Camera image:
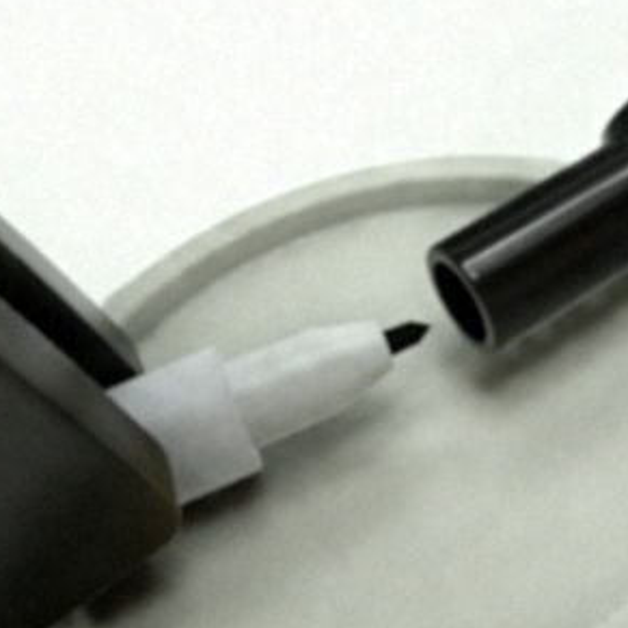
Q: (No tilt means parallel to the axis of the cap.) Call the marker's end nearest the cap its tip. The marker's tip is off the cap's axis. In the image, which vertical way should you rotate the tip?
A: Up

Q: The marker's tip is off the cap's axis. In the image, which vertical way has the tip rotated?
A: Down

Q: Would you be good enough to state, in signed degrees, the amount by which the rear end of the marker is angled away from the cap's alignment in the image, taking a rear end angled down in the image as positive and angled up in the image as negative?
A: -9°

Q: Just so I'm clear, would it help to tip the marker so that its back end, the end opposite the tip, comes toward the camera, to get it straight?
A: Yes
